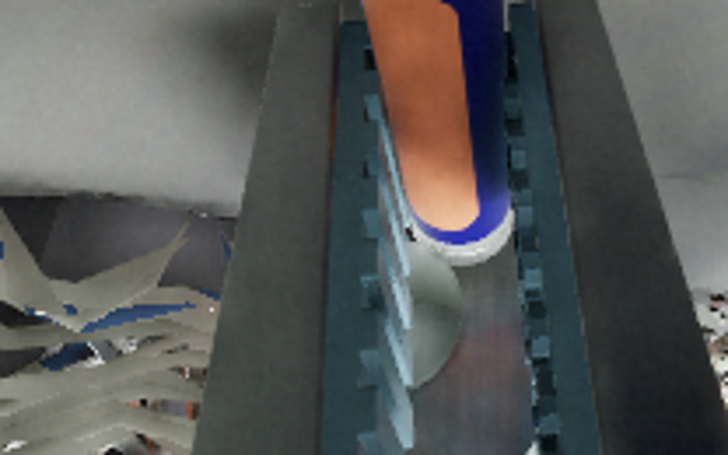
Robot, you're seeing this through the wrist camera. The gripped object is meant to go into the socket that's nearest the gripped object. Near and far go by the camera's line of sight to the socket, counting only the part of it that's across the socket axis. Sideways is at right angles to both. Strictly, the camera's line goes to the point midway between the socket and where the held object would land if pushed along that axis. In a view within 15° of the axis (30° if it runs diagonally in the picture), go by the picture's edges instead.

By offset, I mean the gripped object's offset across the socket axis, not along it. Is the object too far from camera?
Yes
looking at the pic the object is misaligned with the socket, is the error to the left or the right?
to the right
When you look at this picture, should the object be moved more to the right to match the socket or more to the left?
left
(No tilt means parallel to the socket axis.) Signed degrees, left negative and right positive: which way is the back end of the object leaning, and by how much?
+5°
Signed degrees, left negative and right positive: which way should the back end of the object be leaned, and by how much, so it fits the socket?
-5°
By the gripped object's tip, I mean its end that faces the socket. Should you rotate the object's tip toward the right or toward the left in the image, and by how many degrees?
Toward the right, 5°
